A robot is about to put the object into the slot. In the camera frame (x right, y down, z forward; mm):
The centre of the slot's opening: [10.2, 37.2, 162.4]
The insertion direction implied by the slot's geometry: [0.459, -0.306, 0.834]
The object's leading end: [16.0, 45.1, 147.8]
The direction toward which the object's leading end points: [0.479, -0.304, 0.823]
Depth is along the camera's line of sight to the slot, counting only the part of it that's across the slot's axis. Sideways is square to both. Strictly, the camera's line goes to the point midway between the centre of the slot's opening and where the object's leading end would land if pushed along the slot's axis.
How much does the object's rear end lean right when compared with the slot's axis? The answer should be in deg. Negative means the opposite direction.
-1
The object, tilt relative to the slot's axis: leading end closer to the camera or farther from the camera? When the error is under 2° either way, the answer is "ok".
ok
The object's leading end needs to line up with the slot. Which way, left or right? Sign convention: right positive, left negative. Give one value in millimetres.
-12.3
